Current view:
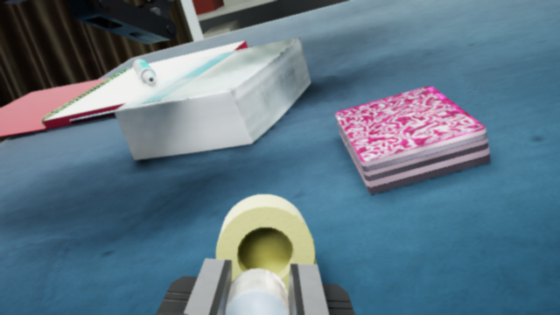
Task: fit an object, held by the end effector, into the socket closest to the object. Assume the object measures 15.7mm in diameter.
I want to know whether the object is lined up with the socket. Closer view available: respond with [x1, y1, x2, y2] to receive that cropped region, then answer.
[180, 165, 330, 315]
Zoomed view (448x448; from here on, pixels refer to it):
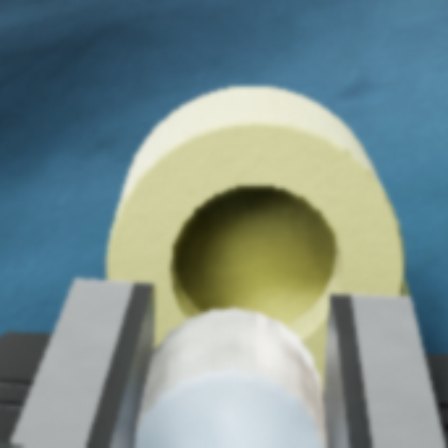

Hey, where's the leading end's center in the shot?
[231, 395]

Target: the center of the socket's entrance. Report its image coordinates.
[256, 269]

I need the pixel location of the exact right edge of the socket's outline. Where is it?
[342, 269]

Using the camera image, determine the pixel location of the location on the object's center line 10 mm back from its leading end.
[229, 436]

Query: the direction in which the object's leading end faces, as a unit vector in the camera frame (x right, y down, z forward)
[-0.02, -0.11, 0.99]

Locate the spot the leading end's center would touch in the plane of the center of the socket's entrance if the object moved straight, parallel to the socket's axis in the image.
[228, 283]

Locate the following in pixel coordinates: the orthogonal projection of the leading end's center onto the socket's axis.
[265, 378]

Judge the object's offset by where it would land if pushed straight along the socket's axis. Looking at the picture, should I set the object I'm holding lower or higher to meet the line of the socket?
higher

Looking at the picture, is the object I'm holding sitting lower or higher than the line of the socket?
lower
